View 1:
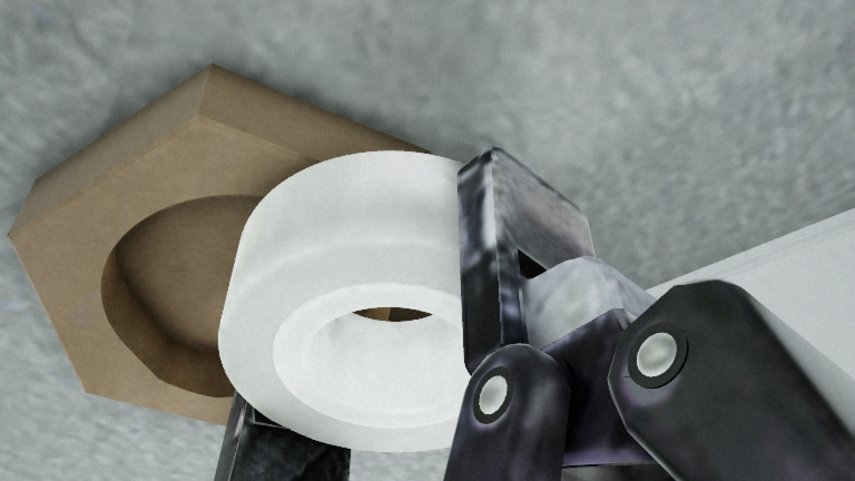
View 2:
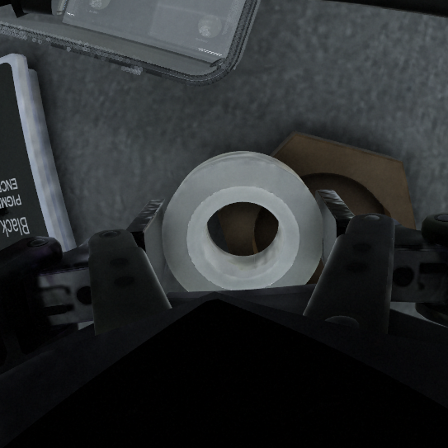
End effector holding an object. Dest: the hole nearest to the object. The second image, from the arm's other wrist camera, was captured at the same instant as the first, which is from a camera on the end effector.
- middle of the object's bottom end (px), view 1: x=390, y=275
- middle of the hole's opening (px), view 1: x=246, y=309
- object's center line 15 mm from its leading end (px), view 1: x=387, y=343
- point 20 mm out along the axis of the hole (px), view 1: x=235, y=392
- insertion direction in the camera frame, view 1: [-0.08, -0.65, 0.75]
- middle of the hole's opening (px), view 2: x=324, y=240
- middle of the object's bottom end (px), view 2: x=245, y=222
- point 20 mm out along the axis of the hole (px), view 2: x=330, y=258
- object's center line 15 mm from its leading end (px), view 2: x=246, y=235
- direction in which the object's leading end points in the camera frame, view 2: [-0.01, -0.16, 0.99]
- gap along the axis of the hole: 8 mm
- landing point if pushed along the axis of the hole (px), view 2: x=247, y=216
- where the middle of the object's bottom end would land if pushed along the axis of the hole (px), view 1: x=389, y=244

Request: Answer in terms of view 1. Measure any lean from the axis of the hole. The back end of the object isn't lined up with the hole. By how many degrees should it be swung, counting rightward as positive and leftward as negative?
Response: +4°

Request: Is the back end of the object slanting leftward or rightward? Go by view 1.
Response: It slants leftward.

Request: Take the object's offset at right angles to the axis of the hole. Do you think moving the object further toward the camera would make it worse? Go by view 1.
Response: Yes

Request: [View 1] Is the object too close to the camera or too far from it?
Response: Too close

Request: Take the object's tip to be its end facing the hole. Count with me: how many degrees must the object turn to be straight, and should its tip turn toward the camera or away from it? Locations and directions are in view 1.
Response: 3 degrees, away from the camera.

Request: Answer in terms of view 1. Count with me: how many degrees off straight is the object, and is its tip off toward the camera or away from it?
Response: 3 degrees, toward the camera.
